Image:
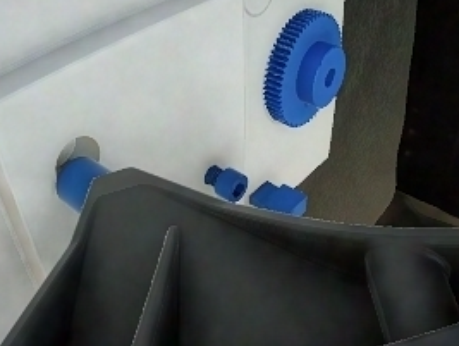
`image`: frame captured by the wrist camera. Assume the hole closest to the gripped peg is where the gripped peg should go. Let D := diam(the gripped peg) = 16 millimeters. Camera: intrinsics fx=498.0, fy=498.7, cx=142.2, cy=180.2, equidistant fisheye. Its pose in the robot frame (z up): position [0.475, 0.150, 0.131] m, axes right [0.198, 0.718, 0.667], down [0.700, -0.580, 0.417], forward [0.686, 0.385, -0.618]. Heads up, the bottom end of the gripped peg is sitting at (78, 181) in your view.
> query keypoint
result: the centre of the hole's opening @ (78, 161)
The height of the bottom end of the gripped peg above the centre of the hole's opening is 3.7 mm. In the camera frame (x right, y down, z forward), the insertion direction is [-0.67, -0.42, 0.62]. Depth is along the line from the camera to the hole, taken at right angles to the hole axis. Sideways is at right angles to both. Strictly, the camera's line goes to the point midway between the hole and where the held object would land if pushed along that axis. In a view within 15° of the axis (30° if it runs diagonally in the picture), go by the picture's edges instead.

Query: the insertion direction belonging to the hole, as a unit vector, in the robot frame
[0.00, 0.00, -1.00]

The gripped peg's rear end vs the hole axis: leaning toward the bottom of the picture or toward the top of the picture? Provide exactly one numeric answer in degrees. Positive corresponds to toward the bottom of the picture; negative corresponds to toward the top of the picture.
-1

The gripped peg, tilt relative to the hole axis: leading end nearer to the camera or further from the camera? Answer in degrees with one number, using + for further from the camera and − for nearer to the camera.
11

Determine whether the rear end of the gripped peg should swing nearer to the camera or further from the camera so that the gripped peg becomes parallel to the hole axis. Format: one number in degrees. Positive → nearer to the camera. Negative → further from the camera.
-11

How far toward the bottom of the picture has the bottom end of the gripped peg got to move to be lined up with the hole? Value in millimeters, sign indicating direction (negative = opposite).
-5

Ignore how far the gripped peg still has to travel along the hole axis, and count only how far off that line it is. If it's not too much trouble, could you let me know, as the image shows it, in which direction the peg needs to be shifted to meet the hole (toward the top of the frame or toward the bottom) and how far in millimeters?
Toward the top of the frame, 5 mm

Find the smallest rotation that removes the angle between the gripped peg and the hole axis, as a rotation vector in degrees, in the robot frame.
[-4, 10, 0]

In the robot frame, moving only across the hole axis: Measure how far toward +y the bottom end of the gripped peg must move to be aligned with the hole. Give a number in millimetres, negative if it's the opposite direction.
4

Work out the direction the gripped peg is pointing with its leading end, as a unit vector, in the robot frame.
[0.17, 0.07, -0.98]
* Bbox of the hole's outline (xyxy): [56, 136, 100, 186]
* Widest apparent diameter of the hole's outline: 54 px
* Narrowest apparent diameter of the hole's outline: 39 px
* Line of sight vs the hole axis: 45 degrees
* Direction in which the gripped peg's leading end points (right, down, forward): [-0.57, -0.33, 0.75]
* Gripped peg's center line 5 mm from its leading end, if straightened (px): (88, 188)
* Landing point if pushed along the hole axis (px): (71, 176)
